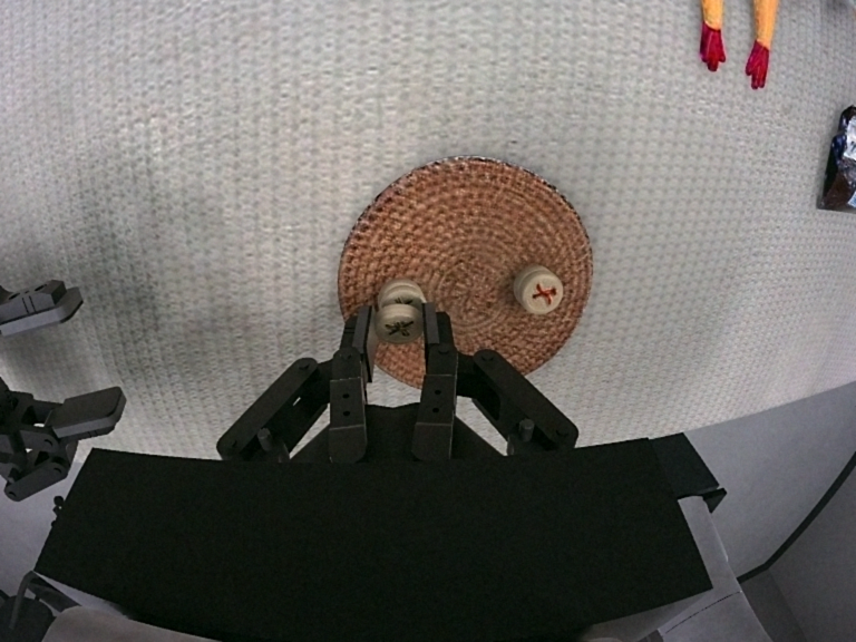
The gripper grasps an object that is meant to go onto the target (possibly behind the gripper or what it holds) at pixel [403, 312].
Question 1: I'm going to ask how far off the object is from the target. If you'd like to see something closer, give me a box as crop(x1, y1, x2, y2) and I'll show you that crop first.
crop(320, 270, 440, 390)
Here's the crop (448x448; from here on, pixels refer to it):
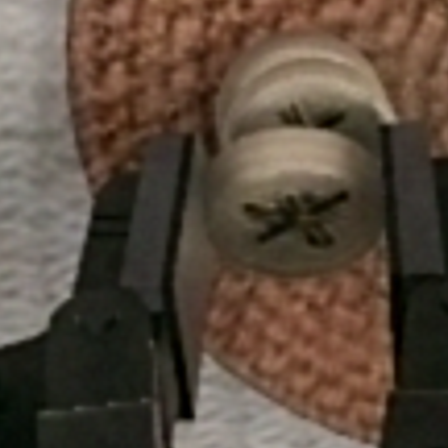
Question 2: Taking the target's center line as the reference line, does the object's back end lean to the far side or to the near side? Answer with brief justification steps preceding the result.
If it were straight, the object would be seen about 30° from end-on
It's seen about 51° from end-on
Its back end leans 51 - 30 = 21° to the far side, so its leading end points to the near side
Final answer: Far side
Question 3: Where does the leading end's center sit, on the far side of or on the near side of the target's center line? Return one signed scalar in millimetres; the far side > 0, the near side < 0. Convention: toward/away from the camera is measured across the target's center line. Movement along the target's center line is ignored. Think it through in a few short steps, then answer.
Leading end at [294, 180], target at [312, 158]
Gap along the axis ≈ 7.1 mm
Pushed straight on, it lands at [292, 156]
Its miss has a component of 3.7 px to the near side
Scale that way ≈ 5.98 px/mm
Offset = 3.7 / 5.98 = 0.6 mm
Final answer: -0.6
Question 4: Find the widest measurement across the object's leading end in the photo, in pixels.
180
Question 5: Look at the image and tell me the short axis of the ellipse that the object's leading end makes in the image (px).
114
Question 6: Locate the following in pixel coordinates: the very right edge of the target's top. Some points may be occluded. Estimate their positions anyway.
[399, 151]
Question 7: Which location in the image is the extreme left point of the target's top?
[225, 166]
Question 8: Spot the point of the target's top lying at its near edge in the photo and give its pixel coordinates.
[306, 80]
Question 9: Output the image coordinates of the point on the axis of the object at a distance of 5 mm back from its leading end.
[294, 208]
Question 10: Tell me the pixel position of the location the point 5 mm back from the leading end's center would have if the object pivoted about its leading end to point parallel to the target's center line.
[295, 198]
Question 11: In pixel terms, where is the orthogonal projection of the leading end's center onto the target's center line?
[315, 182]
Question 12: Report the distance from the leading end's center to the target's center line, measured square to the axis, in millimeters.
3.0
